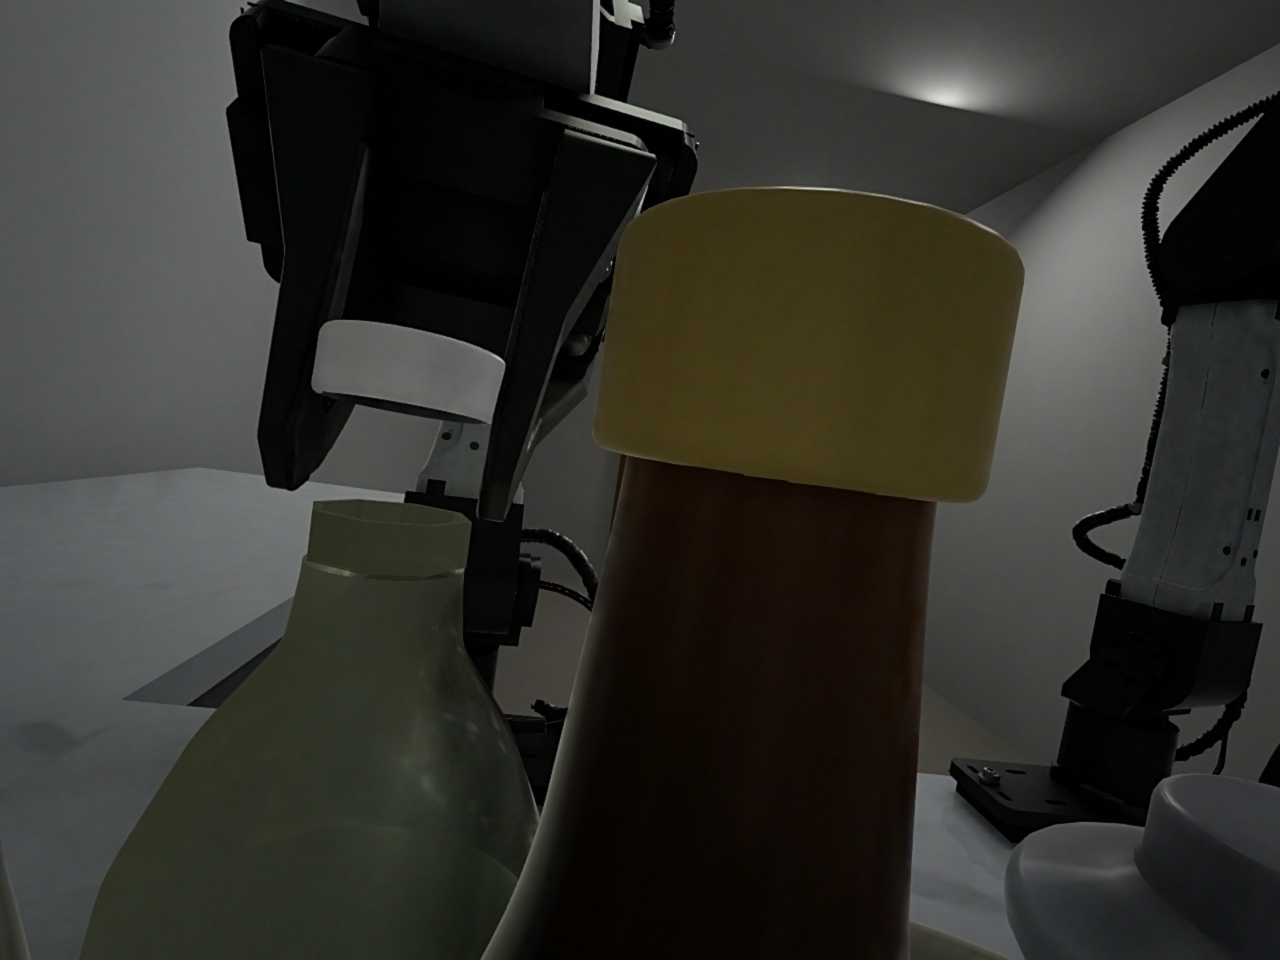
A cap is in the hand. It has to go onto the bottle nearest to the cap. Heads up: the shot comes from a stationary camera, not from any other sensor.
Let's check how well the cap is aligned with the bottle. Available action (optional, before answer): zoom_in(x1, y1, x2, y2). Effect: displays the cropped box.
zoom_in(180, 280, 520, 620)
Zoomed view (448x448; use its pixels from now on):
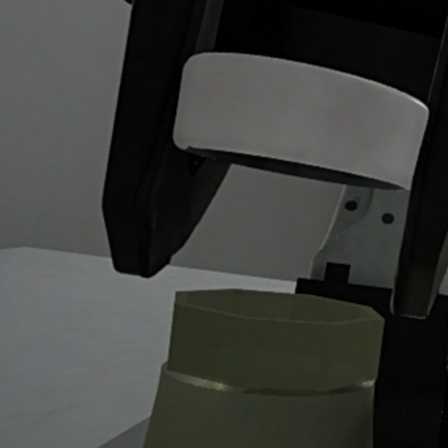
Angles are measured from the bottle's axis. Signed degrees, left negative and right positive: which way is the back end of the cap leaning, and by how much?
+2°
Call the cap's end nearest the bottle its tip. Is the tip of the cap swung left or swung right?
It's swung left.
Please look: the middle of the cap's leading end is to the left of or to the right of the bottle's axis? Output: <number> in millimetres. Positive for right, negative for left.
0.3
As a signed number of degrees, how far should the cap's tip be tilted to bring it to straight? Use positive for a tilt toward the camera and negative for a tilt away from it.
-4°
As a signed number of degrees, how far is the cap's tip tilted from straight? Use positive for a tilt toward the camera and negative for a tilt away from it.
+4°
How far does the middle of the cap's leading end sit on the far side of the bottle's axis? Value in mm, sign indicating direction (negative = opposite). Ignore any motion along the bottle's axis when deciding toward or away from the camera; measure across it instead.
6.2
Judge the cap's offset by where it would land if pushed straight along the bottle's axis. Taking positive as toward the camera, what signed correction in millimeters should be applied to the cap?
+6.2 mm
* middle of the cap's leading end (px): [299, 171]
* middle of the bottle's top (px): [281, 305]
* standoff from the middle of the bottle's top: 17.0 mm
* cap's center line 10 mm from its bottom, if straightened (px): [308, 95]
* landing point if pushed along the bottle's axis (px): [283, 298]
